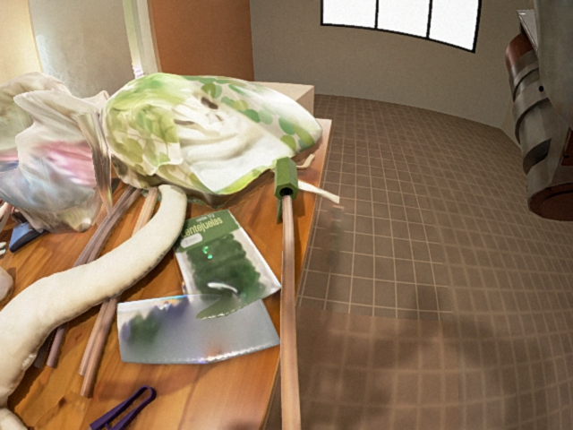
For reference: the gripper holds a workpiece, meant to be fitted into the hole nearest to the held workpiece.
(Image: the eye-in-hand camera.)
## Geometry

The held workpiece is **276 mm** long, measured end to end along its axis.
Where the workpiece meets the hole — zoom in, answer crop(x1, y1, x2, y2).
crop(250, 160, 350, 260)
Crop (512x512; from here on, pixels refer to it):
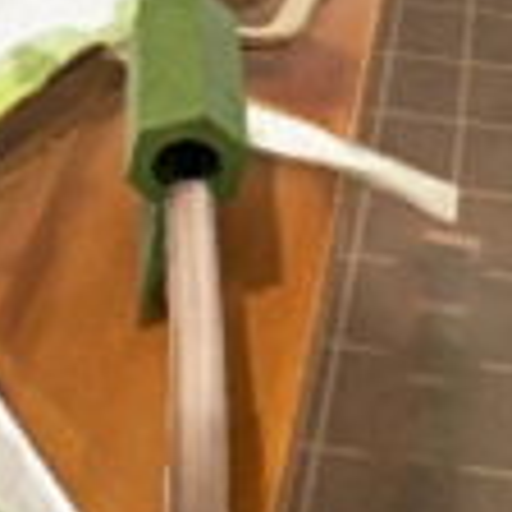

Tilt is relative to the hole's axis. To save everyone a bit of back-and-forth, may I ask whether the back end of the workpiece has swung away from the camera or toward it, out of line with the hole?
Toward

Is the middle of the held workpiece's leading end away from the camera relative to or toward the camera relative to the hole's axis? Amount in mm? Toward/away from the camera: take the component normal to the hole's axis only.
Away, 2.9 mm

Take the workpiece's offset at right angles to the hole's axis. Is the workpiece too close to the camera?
No.

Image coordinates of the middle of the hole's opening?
[187, 167]

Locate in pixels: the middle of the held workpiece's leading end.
[189, 198]

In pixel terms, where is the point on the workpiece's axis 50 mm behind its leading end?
[194, 362]

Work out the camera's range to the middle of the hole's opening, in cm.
26.1 cm

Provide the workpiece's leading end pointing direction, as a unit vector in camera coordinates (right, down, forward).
[-0.02, -0.59, 0.81]

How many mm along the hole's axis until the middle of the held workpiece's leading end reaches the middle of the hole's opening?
6.1 mm
